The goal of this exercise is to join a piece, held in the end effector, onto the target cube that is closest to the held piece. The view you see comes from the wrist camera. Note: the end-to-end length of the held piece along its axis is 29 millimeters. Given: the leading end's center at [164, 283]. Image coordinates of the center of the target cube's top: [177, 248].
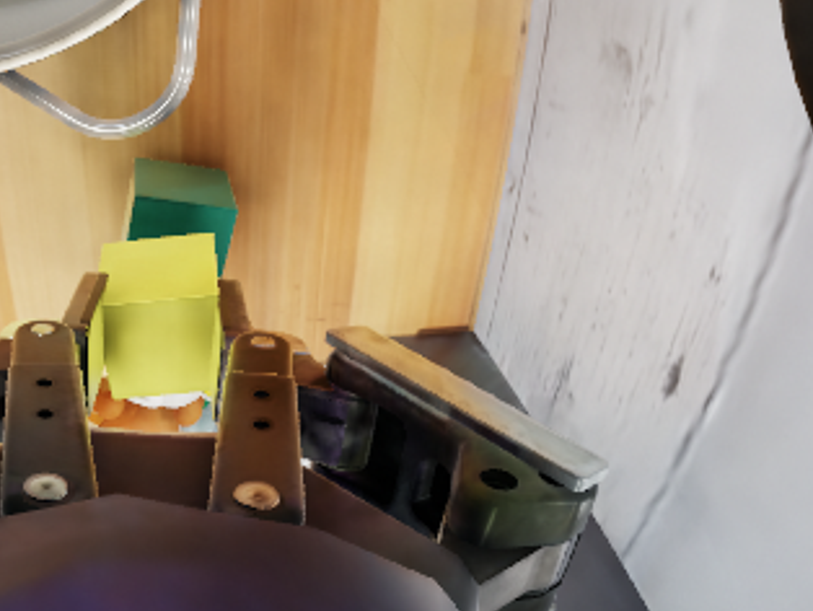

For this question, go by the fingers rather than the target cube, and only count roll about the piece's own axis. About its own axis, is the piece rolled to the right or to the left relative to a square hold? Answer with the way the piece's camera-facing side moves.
Left

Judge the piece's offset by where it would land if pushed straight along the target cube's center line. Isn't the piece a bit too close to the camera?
No

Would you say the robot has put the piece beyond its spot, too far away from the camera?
Yes

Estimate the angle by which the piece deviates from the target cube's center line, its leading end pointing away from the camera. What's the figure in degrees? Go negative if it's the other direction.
-1

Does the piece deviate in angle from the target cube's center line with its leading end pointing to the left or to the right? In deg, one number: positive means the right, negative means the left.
+3

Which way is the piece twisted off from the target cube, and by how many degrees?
Counterclockwise, 17°

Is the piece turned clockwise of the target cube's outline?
No.
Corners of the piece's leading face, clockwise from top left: [102, 242], [213, 231], [222, 321], [120, 331]
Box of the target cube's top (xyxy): [118, 194, 239, 298]
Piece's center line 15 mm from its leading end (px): [163, 315]
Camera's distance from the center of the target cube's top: 20.8 cm
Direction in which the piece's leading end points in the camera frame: [-0.05, -0.54, 0.84]
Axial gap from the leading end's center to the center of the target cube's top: 14.1 mm
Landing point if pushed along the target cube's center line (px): [162, 257]
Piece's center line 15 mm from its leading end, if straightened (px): [166, 314]
